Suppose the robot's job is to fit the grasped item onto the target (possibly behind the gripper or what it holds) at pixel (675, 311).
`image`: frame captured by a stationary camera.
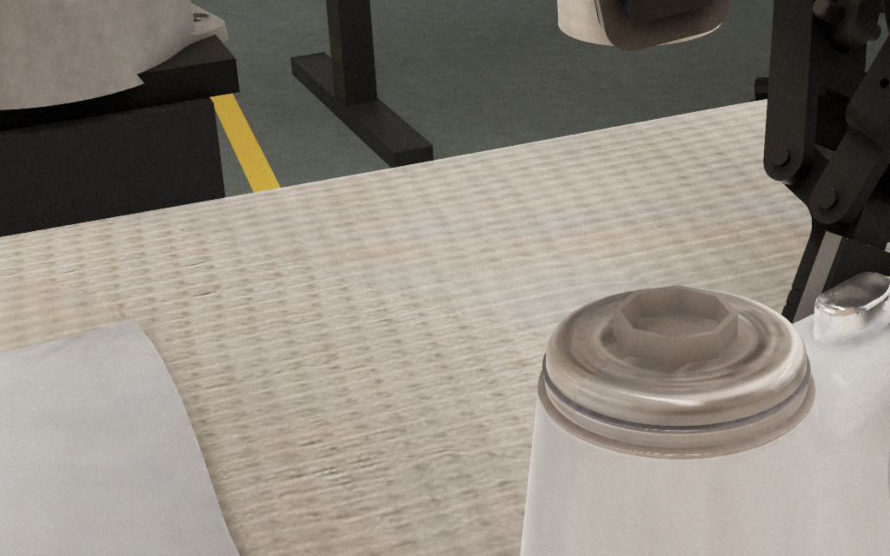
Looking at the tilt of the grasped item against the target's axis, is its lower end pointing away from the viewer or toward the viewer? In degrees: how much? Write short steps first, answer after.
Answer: If it were straight, the grasped item would be seen about 73° from end-on
It's seen about 72° from end-on
Its rear end leans 73 - 72 = 1° toward the viewer, so its lower end points away from the viewer
Answer: Away, 1°
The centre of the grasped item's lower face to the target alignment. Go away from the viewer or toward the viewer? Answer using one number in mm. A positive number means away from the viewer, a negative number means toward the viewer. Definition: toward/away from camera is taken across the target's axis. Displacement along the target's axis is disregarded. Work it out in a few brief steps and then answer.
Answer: Lower end at (639, 20), target at (675, 311)
Gap along the axis ≈ 61.3 mm
Pushed straight on, it lands at (641, 315)
Its miss has a component of 3.7 px toward the viewer
Scale that way ≈ 2.24 px/mm
Offset = 3.7 / 2.24 = 1.7 mm
Answer: 1.7
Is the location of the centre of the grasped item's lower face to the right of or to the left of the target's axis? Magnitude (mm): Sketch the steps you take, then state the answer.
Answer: Lower end at (639, 20), target at (675, 311)
Gap along the axis ≈ 61.3 mm
Pushed straight on, it lands at (641, 315)
Its miss has a component of 33.6 px to the left
Scale that way ≈ 5.01 px/mm
Offset = 33.6 / 5.01 = 6.7 mm
Answer: Left, 6.7 mm
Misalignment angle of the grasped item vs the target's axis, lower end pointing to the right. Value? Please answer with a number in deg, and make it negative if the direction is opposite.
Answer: 0
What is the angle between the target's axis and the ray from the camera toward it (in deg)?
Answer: 63°
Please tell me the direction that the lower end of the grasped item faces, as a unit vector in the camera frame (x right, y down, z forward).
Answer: [0.06, 0.89, 0.44]
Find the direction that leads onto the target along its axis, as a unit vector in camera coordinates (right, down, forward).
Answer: [0.06, 0.90, 0.43]
